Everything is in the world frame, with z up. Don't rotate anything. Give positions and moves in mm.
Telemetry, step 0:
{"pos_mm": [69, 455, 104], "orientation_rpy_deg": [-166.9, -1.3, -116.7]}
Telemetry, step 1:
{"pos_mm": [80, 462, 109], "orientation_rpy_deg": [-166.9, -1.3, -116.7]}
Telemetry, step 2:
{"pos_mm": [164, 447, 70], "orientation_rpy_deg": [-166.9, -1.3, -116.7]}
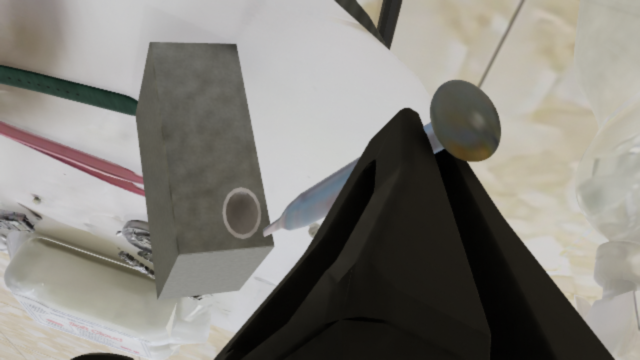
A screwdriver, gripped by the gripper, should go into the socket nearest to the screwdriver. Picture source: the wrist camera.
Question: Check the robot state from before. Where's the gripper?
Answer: [164, 447, 70]
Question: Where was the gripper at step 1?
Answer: [80, 462, 109]
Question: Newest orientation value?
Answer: [-166.9, -1.3, -116.7]
